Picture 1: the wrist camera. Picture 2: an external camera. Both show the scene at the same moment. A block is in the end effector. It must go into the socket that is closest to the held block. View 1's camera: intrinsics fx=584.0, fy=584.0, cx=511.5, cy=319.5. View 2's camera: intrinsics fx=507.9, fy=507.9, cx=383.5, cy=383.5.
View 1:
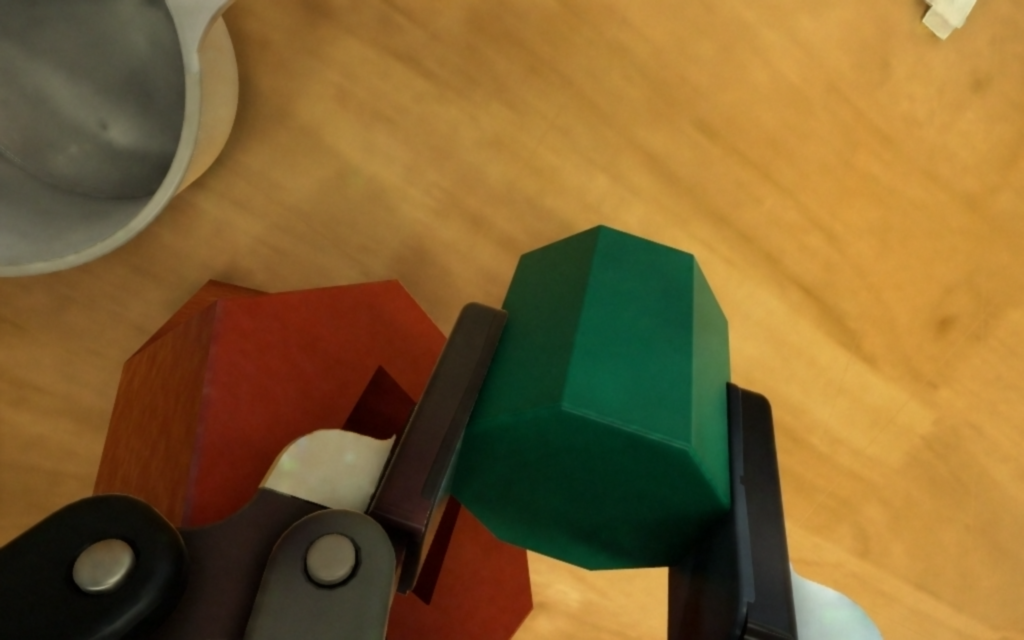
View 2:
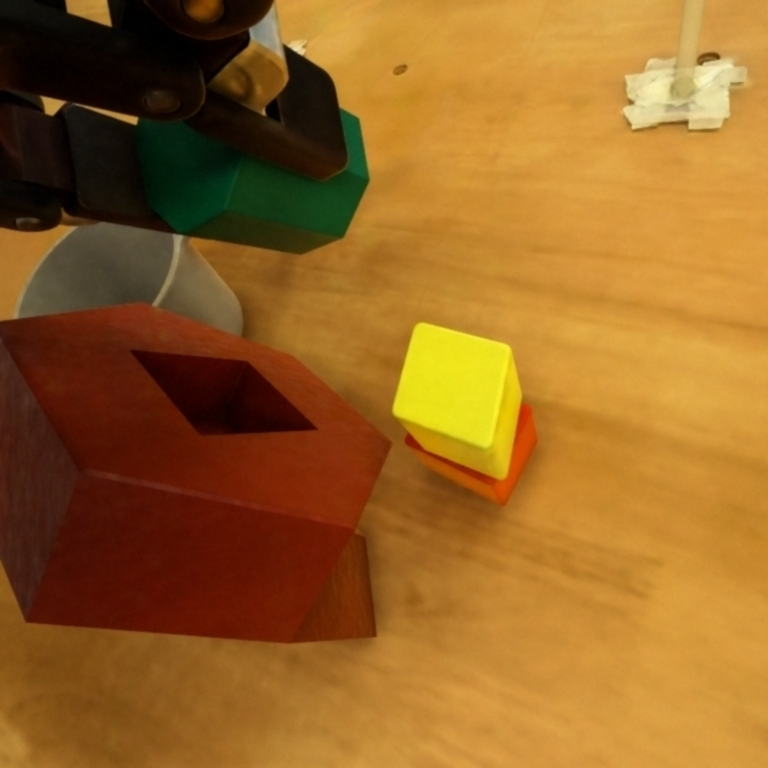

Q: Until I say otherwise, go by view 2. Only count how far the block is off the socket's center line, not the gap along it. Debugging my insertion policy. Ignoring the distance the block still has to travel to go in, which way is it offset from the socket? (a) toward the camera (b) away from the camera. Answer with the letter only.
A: b
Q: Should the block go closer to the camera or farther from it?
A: Closer
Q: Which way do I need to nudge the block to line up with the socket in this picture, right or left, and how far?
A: Right, 14.9 mm
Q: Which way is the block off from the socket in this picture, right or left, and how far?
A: Left, 14.9 mm
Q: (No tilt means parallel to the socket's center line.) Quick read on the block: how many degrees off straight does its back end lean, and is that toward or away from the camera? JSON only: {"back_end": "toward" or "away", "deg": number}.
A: {"back_end": "toward", "deg": 6.9}
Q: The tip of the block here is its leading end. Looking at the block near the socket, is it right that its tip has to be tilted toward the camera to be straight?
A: Yes
